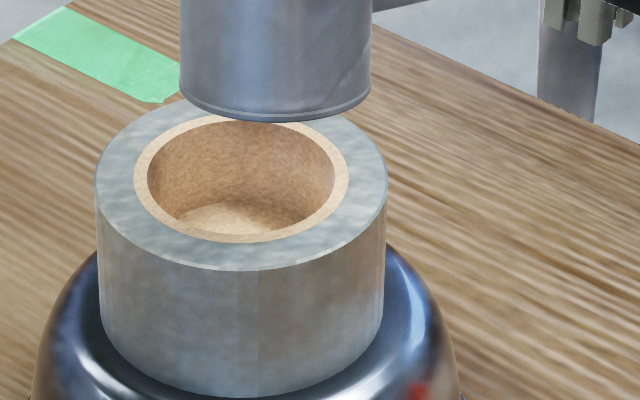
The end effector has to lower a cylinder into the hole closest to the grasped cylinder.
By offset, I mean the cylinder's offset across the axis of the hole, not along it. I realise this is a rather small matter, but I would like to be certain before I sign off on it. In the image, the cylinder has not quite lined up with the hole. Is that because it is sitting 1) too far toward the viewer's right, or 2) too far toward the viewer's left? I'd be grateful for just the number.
1
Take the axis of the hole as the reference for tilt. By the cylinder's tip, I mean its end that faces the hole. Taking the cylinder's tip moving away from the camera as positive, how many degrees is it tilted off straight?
-12°
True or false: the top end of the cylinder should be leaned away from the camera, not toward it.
False
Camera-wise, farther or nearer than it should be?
Nearer
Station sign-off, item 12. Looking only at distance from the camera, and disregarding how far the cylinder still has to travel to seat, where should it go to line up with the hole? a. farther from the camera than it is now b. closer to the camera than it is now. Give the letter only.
a
